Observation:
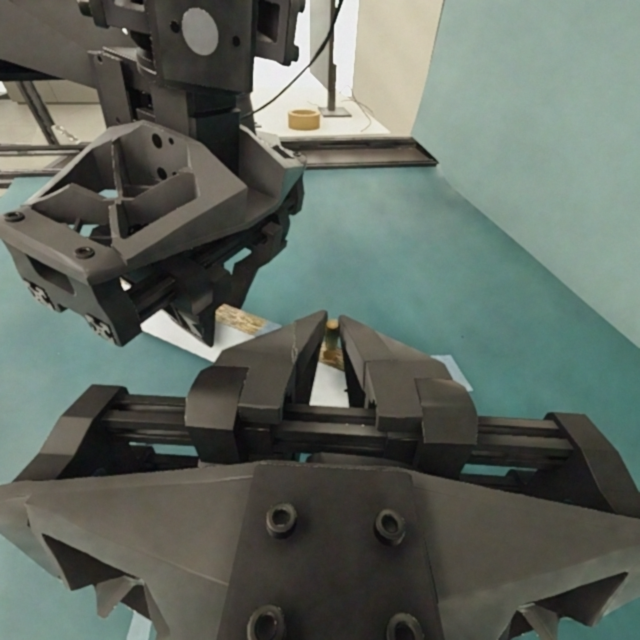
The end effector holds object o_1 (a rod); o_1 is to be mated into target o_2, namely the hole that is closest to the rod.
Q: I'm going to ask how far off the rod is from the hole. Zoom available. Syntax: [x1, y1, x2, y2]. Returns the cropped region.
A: [300, 290, 400, 390]
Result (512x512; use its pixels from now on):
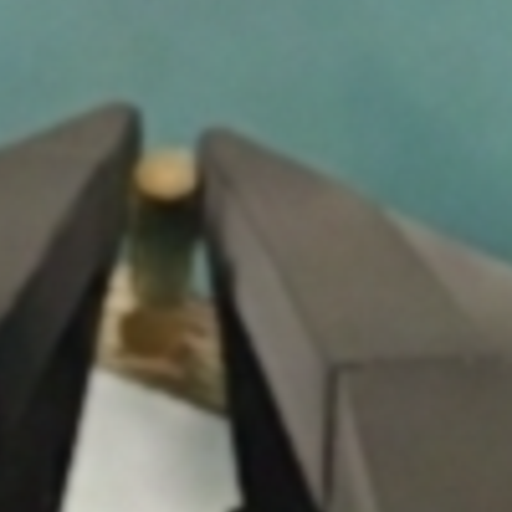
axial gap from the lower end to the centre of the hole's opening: 3.4 mm
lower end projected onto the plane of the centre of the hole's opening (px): (156, 310)
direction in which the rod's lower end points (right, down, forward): [-0.01, 0.57, 0.82]
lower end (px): (158, 291)
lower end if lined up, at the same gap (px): (151, 312)
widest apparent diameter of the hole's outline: 70 px
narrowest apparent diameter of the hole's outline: 54 px
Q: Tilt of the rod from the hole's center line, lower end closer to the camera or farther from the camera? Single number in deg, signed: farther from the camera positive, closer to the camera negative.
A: +11
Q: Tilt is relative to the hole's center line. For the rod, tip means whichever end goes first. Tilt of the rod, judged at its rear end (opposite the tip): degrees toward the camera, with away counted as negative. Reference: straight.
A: 11°
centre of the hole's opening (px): (150, 332)
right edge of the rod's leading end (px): (189, 294)
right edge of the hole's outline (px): (185, 334)
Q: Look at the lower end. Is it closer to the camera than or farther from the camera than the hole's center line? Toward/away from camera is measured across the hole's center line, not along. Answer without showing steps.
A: farther
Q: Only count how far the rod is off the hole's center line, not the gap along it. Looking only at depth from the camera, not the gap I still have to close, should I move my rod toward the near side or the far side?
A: Toward the near side.
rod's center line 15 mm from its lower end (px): (163, 222)
